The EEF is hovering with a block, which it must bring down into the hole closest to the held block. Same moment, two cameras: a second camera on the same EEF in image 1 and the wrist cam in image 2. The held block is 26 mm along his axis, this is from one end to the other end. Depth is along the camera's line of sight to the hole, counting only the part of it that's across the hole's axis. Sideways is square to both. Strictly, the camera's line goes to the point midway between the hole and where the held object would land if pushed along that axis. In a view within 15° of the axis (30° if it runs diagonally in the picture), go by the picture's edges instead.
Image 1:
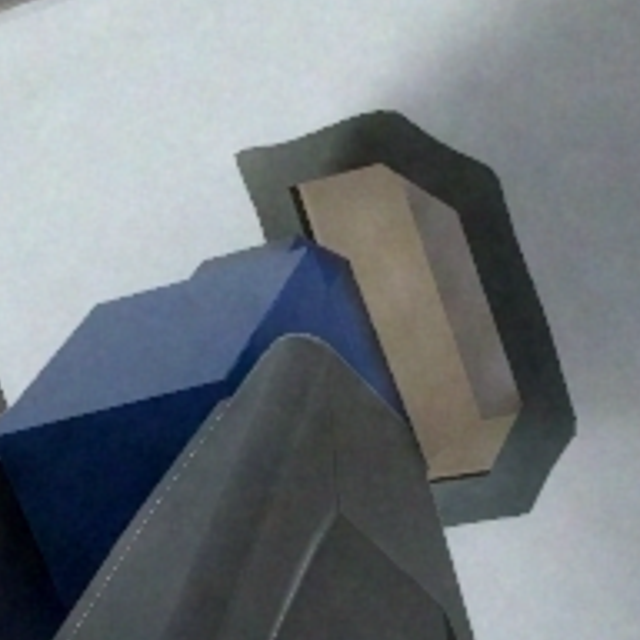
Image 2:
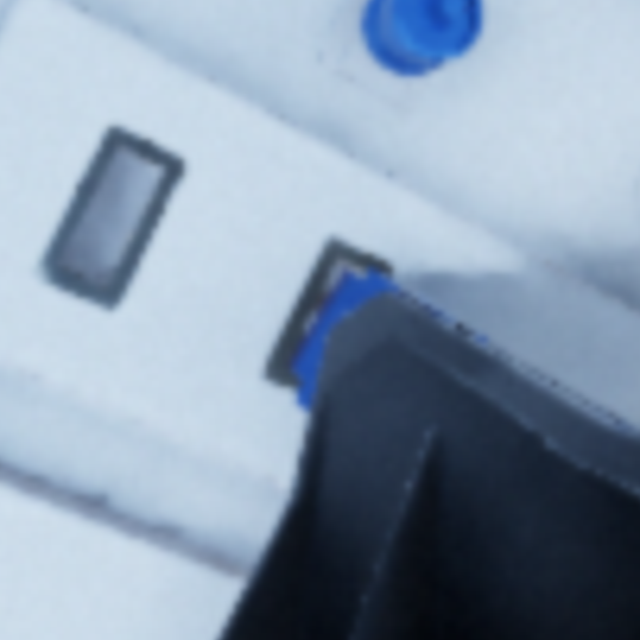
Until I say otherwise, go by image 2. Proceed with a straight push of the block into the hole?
No. Swing the block's tail end 9 deg left and 14 deg up in the image, pivoting on its leading end. Move the block 2.0 mm right. Then push it straight in.
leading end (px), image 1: [320, 380]
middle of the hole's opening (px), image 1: [414, 326]
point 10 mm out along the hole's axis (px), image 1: [325, 385]
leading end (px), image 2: [337, 327]
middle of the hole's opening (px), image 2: [339, 327]
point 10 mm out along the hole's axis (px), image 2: [355, 333]
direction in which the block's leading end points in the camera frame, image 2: [-0.45, -0.31, 0.84]
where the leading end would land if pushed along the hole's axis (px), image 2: [326, 323]
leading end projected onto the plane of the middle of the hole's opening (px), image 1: [384, 338]
